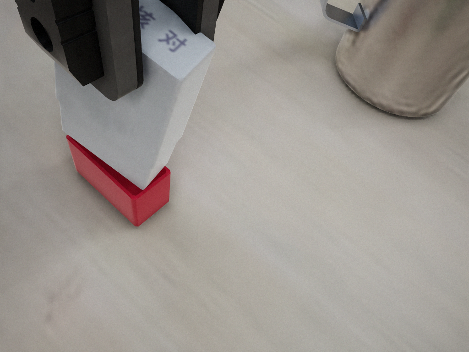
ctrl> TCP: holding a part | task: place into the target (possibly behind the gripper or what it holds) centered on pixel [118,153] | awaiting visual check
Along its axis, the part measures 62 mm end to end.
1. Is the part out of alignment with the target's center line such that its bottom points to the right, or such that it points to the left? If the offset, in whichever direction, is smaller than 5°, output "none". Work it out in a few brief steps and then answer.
Bottom at [116, 145]
20 mm back along its center line: [121, 115]
If it were straight, that would be at [111, 106]
The difference has a component of 8.5 px to the right
At about 3.4 px/mm, that's 8.5 / 3.4 = 2.5 mm
Its upper end leans asin(2.5 / 20) = 7° that way, so its bottom points to the left
Final answer: left
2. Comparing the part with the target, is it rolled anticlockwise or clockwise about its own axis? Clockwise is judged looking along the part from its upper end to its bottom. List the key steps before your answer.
Across its bottom, its midline runs from [76, 115] to [156, 175]
Matched to the target, that would run from [83, 110] to [150, 181]
So it's rolled about 11° anticlockwise
Final answer: anticlockwise
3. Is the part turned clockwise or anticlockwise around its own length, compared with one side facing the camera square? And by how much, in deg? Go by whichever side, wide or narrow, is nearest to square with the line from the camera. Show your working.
Across its bottom, its midline runs from [76, 115] to [156, 175]
Square to the camera, that would run from [63, 136] to [165, 153]
So it's rolled about 32° clockwise
Final answer: 32° clockwise
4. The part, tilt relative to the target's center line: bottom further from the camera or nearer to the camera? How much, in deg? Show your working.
If it were straight, the part would be seen about 37° from end-on
It's seen about 27° from end-on
Its upper end leans 37 - 27 = 10° nearer to the camera, so its bottom points further from the camera
Final answer: 10° further
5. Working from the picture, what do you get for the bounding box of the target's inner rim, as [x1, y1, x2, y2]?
[68, 114, 168, 197]
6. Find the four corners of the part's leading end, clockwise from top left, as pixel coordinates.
[60, 129], [91, 102], [169, 160], [143, 190]
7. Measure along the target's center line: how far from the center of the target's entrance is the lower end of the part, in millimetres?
5.2 mm
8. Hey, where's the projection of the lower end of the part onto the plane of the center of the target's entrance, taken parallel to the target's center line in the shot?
[117, 154]
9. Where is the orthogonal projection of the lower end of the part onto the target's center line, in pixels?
[117, 144]
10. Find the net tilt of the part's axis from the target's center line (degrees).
13
